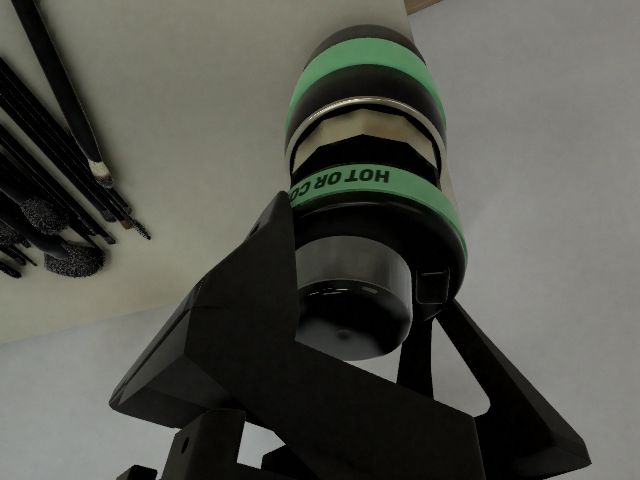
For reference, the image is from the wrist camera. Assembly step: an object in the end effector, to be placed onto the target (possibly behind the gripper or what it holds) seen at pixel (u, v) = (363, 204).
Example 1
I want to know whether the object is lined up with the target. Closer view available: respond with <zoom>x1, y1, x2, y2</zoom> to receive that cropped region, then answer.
<zoom>190, 70, 510, 390</zoom>
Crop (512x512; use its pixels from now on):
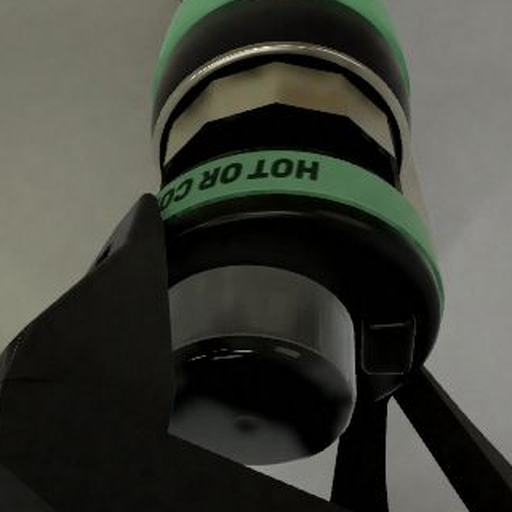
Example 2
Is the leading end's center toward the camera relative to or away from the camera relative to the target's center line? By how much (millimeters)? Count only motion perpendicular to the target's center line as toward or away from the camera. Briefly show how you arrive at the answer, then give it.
Leading end at [275, 265], target at [278, 214]
Gap along the axis ≈ 15.8 mm
Pushed straight on, it lands at [275, 225]
Its miss has a component of 10.9 px away from the camera
Scale that way ≈ 2.89 px/mm
Offset = 10.9 / 2.89 = 3.8 mm
Answer: away, 3.8 mm
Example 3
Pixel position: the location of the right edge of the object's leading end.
[423, 266]
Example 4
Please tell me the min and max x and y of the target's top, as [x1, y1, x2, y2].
[156, 104, 405, 299]
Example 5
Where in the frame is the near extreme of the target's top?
[278, 103]
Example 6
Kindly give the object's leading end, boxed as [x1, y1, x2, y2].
[134, 143, 423, 355]
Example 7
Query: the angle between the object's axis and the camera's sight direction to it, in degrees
44°
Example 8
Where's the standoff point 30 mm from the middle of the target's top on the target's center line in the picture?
[278, 295]
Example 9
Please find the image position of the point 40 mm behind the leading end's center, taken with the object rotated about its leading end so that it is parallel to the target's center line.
[275, 397]
